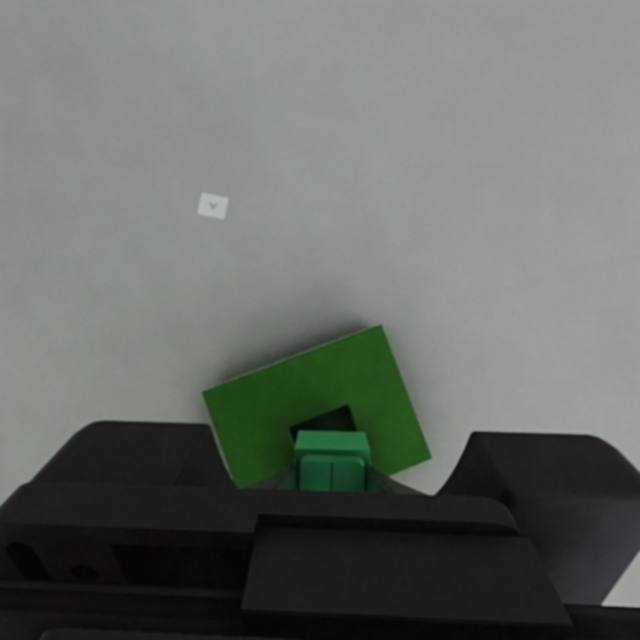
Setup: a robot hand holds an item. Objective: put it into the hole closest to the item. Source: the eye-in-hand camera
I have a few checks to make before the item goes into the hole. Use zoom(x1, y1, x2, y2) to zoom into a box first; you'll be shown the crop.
zoom(230, 360, 420, 550)
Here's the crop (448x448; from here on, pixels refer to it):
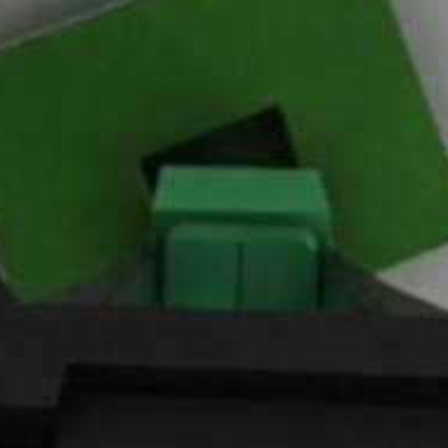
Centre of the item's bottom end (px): [238, 243]
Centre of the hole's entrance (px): [233, 207]
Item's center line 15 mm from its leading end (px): [239, 283]
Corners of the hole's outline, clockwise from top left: [131, 161], [279, 103], [334, 253], [186, 314]
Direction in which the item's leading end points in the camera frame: [0.03, -0.07, 1.00]
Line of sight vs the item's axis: 27°
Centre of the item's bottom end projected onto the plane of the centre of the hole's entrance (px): [233, 224]

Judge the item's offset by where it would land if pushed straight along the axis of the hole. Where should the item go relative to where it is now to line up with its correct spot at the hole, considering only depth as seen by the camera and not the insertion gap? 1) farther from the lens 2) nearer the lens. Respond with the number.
2

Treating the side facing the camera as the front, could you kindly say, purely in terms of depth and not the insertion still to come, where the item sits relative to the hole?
Behind it

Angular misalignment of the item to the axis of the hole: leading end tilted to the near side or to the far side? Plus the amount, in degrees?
6° to the near side

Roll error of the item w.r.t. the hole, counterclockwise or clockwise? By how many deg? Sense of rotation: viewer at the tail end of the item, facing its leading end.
21° clockwise

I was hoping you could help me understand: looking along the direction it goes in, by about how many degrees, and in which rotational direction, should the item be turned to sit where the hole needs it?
21° counterclockwise

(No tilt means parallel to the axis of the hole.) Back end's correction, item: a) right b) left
a

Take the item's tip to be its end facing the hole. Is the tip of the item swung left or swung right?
It's swung right.
